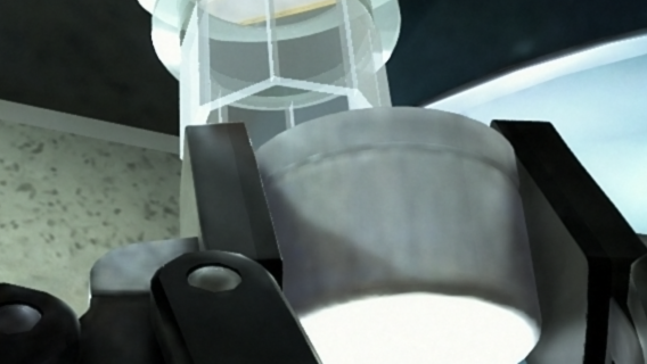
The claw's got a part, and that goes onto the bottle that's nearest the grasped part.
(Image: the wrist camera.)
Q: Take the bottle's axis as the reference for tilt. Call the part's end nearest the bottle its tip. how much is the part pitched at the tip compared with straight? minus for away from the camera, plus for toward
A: +12°
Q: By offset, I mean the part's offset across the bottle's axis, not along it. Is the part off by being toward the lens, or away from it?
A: Toward the lens, 3 mm.
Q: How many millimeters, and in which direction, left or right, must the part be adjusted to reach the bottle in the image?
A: 10 mm, left
